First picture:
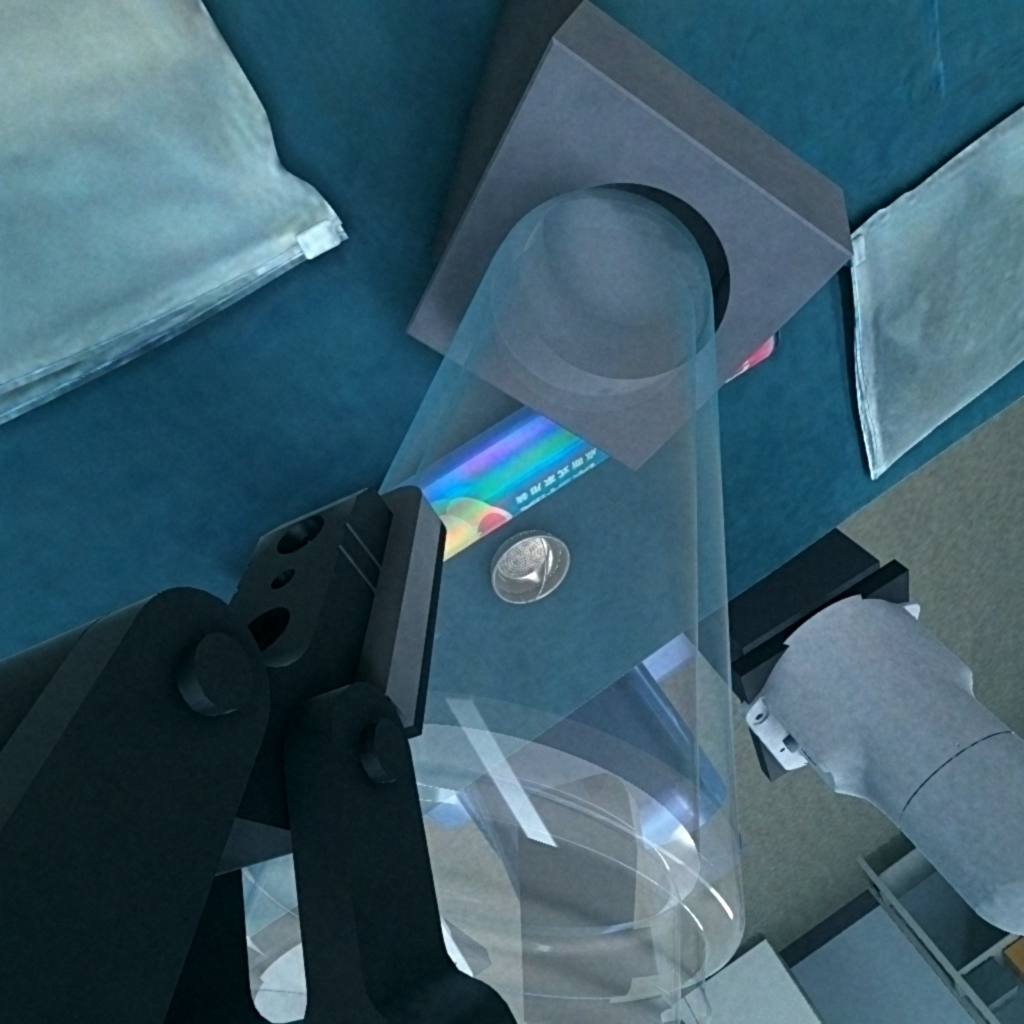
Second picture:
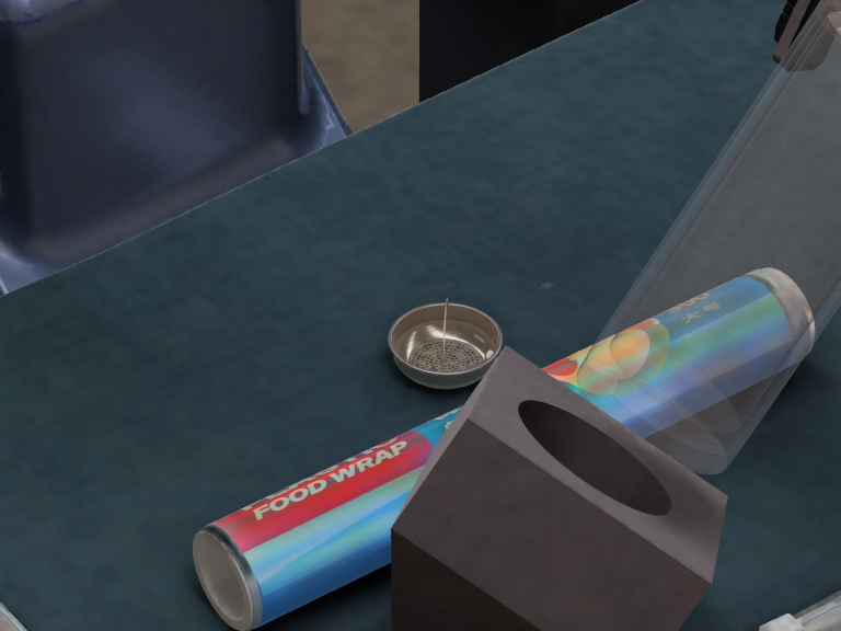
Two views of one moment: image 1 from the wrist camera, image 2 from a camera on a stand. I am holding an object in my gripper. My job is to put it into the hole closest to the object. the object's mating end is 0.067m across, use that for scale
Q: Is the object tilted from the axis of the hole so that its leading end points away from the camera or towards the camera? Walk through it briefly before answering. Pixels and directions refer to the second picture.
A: If it were straight, the object would be seen about 75° from end-on
It's seen about 71° from end-on
Its back end leans 75 - 71 = 4° towards the camera, so its leading end points away from the camera
So: away

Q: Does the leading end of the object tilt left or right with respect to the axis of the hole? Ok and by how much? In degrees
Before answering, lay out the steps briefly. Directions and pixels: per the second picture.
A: Leading end at (651, 419)
50 mm back along its center line: (723, 313)
If it were straight, that would be at (727, 313)
The difference has a component of 3.5 px left
At about 2.72 px/mm, that's 3.5 / 2.72 = 1.3 mm
Its back end leans asin(1.3 / 50) = 1° that way, so its leading end points right
So: 1 degree right

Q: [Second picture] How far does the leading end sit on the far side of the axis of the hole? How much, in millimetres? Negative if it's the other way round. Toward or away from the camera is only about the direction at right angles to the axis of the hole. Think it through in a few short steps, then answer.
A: The second picture: leading end at (651, 419), hole at (595, 457)
The first picture: leading end at (597, 301), hole at (620, 290)
Let g be the gap along the axis, d the offset away from the second picture's camera, and s the offset to the right in the second picture
s ≈ 8.9 mm
In the second picture it looks 23.4 mm out along the axis: 0.96 g + 0.27 d = 23.4
In the first picture it looks 4.7 mm out along the axis: 0.47 g + 0.8 d - 0.36 s = 4.7
Solving: g = 25.9 mm, d = -5.3 mm
So: -5.3

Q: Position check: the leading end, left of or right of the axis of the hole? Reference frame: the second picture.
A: right
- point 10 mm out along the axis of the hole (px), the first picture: (616, 305)
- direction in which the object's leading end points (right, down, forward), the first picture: [0.18, -0.66, 0.73]
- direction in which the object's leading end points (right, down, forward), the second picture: [-0.50, 0.79, 0.34]
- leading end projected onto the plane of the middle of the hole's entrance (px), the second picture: (612, 474)
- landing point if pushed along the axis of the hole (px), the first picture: (610, 262)
